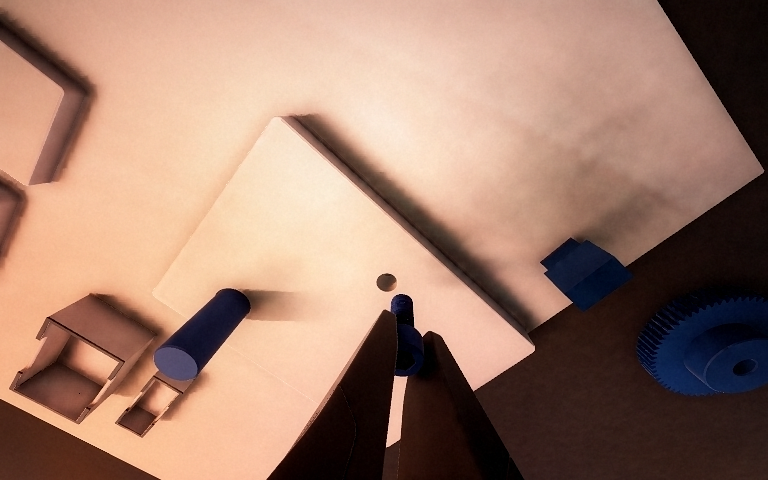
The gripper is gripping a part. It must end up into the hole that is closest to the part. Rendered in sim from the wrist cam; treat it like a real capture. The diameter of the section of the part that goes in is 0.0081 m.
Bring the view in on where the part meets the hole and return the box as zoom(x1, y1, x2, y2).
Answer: zoom(330, 240, 460, 370)
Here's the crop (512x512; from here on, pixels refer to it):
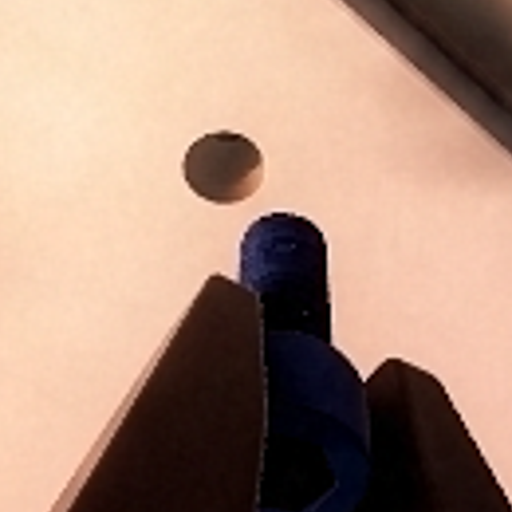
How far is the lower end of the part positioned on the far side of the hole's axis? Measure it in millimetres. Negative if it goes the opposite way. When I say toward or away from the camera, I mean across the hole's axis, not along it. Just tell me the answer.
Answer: -2
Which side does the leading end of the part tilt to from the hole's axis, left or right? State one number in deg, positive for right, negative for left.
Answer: 1
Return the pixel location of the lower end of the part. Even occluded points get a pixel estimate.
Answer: (283, 245)
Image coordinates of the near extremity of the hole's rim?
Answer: (225, 132)
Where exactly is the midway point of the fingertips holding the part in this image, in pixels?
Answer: (278, 360)
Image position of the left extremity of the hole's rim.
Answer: (183, 167)
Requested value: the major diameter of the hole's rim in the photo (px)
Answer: 82 px
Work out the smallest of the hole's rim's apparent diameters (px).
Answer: 70 px
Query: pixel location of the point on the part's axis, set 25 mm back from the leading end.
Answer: (283, 439)
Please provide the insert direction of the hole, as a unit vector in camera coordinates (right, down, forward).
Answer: [0.05, -0.37, 0.93]
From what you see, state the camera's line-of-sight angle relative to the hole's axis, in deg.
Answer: 31 degrees
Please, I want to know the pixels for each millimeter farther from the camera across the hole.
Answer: 7.9
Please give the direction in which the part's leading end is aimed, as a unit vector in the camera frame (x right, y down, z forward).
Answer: [0.06, -0.36, 0.93]
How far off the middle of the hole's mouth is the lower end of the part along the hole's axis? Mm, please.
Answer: 18 mm
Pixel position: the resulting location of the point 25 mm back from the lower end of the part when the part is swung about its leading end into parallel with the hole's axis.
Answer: (286, 442)
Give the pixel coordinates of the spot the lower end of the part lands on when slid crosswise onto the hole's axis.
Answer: (217, 263)
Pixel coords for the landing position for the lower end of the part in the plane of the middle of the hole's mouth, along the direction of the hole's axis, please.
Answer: (281, 152)
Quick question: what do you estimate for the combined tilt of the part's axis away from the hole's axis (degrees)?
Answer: 1 degree
